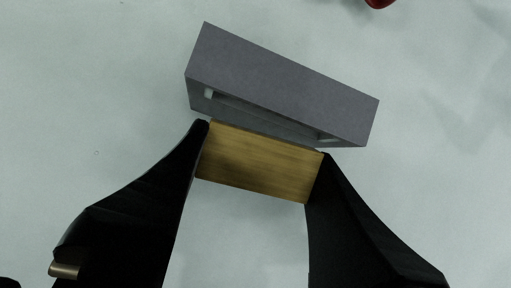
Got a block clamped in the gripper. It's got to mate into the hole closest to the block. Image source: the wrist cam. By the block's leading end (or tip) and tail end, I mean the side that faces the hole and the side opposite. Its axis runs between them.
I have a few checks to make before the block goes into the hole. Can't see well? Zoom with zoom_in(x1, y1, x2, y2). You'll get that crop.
zoom_in(160, 28, 420, 288)
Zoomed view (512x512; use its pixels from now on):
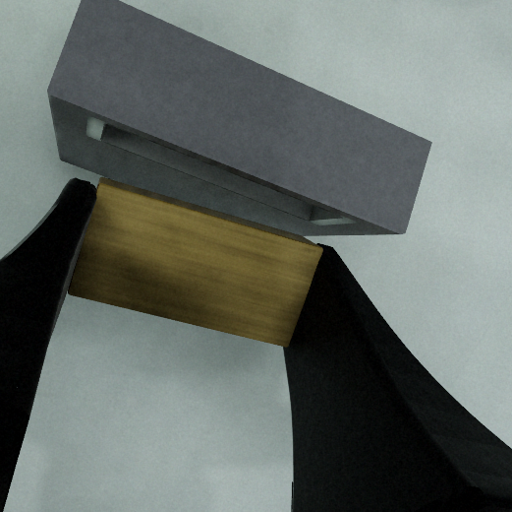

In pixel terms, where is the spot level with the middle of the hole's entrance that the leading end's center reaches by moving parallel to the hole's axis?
[222, 180]

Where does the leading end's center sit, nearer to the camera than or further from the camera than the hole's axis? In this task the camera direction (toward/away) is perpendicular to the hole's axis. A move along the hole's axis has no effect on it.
further

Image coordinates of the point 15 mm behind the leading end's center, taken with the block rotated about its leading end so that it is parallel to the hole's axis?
[192, 268]

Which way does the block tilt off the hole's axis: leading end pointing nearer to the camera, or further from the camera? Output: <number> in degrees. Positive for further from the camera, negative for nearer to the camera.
-14.2

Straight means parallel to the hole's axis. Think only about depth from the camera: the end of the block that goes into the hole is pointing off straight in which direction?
Toward the camera

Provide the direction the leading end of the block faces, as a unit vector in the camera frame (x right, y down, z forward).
[0.30, -0.94, -0.15]

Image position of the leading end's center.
[211, 211]

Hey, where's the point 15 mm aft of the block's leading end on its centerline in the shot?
[193, 267]

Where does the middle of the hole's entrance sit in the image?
[219, 178]

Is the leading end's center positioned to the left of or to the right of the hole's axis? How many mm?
1 mm right

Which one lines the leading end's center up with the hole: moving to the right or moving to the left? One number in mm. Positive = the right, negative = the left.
-1

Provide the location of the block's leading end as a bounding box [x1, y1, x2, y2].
[98, 175, 325, 248]

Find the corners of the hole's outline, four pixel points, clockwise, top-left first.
[104, 123], [344, 217], [309, 220], [100, 139]

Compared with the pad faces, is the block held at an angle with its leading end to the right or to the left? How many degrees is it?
0.5° right
